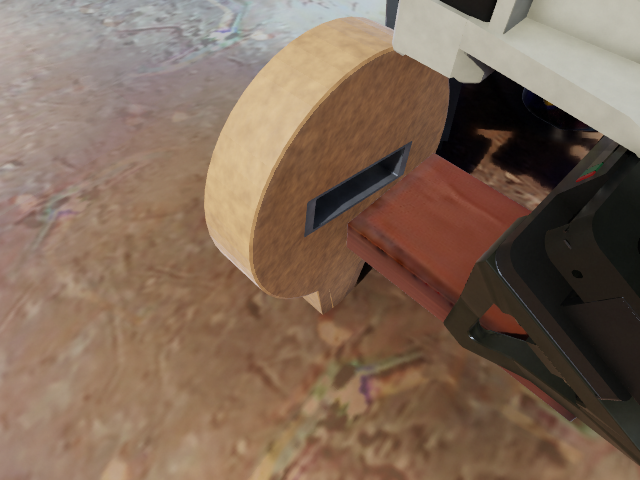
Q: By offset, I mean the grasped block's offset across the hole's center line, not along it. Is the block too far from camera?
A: Yes

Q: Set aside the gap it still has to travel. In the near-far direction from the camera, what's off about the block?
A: It's too far from the camera.

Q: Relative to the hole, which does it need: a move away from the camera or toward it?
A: toward

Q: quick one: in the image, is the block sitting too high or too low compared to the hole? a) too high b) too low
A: a

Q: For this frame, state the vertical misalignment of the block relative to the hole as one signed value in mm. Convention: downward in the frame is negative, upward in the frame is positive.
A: +3 mm

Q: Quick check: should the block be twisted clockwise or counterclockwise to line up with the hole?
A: clockwise

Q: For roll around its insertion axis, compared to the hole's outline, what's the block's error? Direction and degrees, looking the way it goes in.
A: Counterclockwise 10°
